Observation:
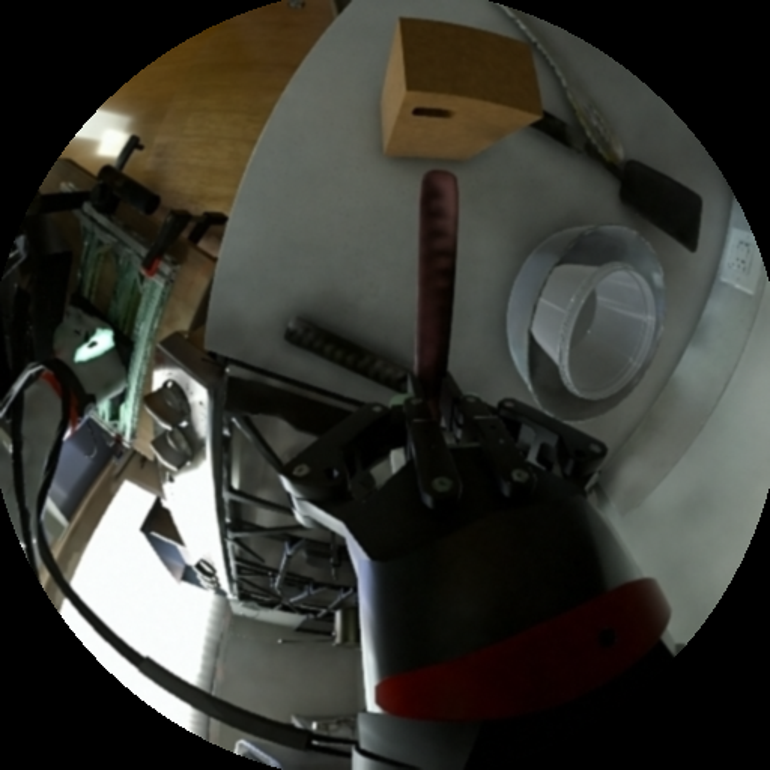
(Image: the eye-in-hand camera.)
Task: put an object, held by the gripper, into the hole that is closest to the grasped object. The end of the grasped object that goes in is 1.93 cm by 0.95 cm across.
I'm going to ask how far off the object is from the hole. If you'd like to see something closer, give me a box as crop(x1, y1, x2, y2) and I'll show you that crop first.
crop(310, 70, 550, 310)
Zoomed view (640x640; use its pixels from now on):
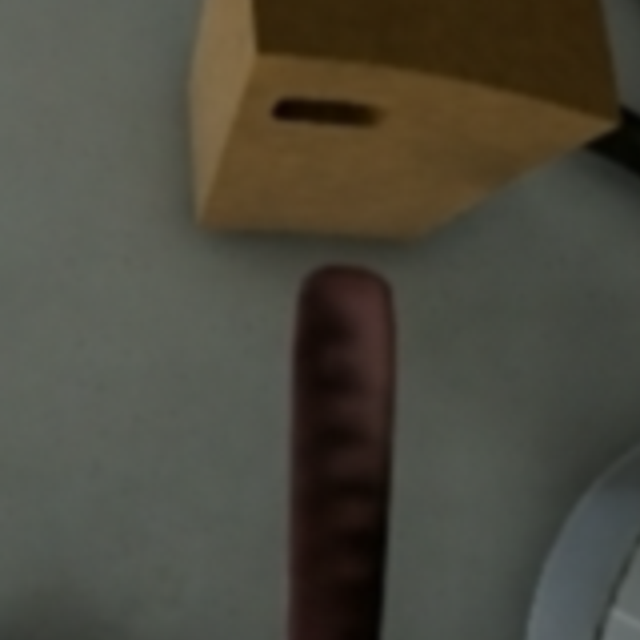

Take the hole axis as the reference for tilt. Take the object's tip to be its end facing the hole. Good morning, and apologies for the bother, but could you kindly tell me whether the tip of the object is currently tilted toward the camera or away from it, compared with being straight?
Toward

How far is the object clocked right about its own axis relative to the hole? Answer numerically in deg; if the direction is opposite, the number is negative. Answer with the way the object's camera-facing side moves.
-2

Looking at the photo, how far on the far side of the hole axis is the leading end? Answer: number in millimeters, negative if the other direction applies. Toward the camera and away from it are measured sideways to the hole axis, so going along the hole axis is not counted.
0.2

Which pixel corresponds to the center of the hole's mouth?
(330, 112)

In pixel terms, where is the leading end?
(342, 267)

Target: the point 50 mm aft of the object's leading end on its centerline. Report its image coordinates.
(341, 525)

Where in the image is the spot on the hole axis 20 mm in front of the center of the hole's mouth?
(336, 202)

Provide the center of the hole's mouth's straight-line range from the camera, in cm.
15.5 cm

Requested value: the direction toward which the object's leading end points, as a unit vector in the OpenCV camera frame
[-0.03, -0.82, -0.57]

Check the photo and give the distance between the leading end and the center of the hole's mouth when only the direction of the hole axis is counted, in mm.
33.2 mm

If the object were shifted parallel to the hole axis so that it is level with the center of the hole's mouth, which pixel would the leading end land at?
(332, 113)

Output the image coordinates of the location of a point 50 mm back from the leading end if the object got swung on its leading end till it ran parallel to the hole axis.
(348, 527)

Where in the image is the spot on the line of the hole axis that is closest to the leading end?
(340, 267)
